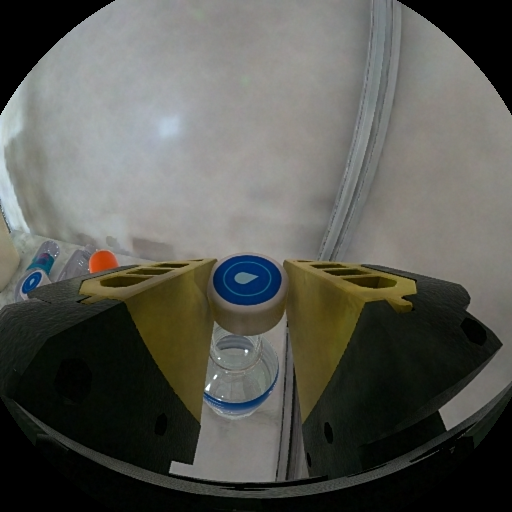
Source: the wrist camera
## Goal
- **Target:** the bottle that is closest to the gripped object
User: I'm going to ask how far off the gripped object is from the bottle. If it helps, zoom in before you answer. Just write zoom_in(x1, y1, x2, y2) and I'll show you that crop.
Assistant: zoom_in(170, 240, 300, 370)
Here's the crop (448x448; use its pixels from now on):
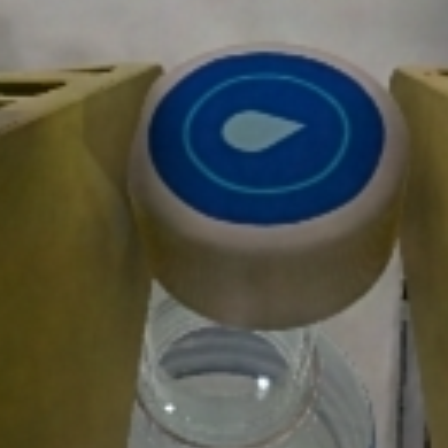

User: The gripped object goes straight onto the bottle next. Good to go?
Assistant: Not yet. Tilt the gripped object's upper end 4.2° to the right, pivoting on its leading end. Shift the gripped object 4 mm to the left and 3 mm toward the viewer. Then guide it straight on.
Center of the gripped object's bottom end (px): x=267, y=216
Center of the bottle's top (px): x=225, y=322
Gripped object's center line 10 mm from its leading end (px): x=266, y=162
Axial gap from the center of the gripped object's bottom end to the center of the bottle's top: 23 mm
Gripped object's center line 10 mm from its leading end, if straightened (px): x=273, y=161
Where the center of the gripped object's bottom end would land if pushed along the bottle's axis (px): x=257, y=309
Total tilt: 4.3°
